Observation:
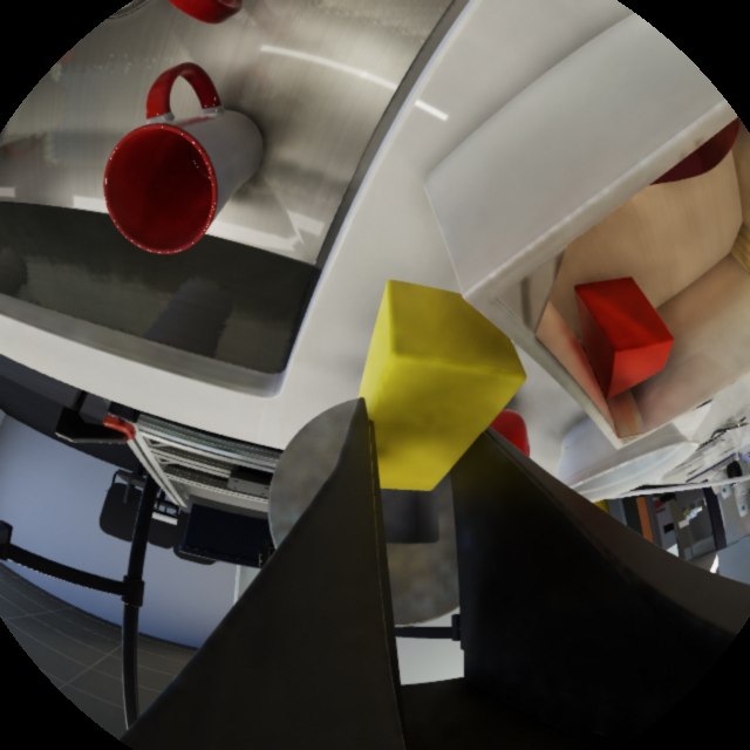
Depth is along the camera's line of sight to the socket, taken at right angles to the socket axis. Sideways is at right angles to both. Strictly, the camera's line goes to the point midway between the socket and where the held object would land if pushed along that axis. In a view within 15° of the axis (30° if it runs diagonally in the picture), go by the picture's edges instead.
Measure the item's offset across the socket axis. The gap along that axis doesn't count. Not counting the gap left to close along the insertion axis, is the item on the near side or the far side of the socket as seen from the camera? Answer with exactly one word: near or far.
far
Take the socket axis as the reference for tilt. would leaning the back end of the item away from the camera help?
no
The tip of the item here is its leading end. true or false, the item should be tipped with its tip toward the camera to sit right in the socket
false
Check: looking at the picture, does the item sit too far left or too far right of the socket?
Too far left
